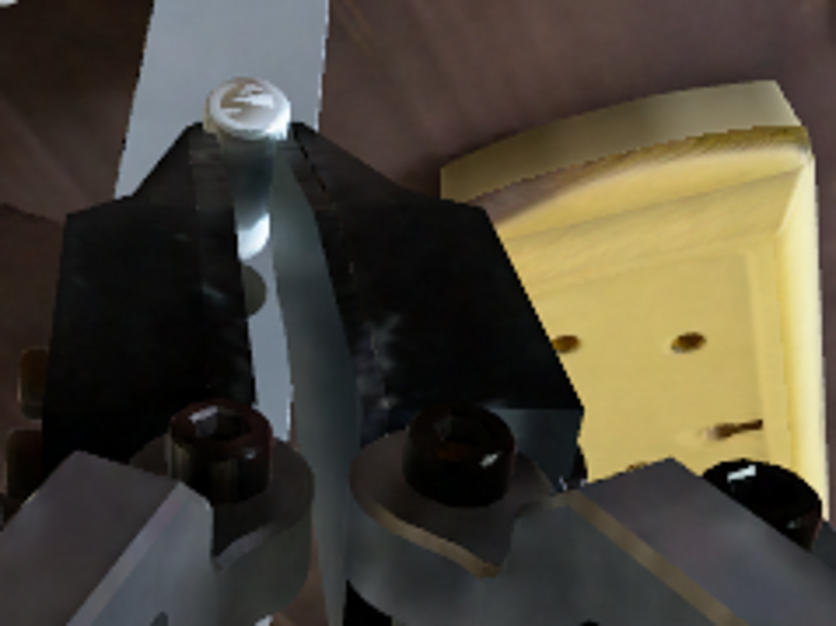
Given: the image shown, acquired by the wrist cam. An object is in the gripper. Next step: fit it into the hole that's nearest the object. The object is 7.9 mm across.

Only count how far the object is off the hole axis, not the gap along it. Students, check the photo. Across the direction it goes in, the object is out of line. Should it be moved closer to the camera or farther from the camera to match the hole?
Farther
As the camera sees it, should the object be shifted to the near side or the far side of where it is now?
the far side
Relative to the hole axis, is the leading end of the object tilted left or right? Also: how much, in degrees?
Right, 1°
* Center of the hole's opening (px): [229, 290]
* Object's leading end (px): [234, 237]
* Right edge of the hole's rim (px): [267, 294]
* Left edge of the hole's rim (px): [191, 286]
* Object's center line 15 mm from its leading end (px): [244, 136]
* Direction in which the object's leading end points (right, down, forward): [0.03, 0.60, 0.80]
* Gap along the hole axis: 18 mm
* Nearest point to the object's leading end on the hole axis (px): [240, 189]
